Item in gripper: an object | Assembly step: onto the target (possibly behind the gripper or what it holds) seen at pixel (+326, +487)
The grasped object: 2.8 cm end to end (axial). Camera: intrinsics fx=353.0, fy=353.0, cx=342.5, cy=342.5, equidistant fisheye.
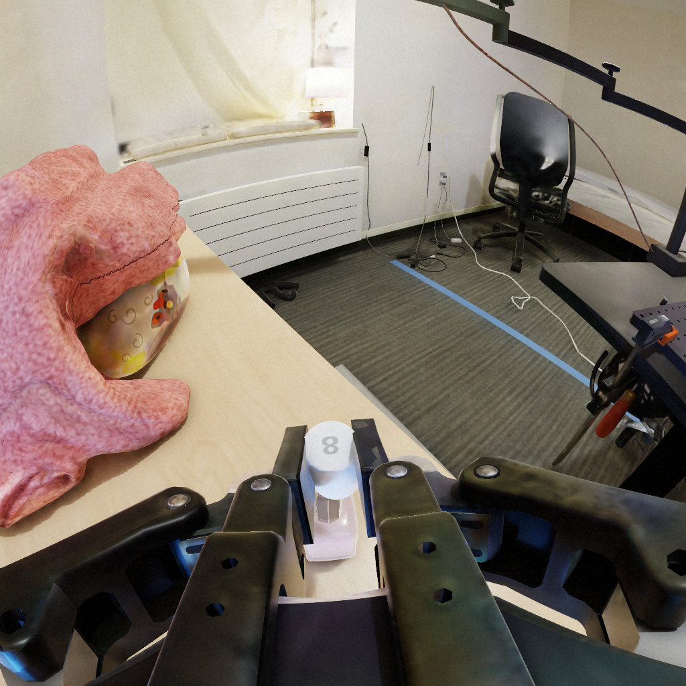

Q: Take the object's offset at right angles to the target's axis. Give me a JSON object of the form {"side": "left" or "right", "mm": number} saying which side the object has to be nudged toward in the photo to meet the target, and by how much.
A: {"side": "left", "mm": 4}
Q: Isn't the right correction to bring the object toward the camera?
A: No
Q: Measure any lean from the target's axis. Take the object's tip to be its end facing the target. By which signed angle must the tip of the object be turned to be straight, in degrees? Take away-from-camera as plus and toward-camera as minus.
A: -9°
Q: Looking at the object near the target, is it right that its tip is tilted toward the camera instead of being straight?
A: No
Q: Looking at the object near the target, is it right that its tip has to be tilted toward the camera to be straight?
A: Yes
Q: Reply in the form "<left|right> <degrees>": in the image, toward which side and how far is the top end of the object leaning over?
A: left 4
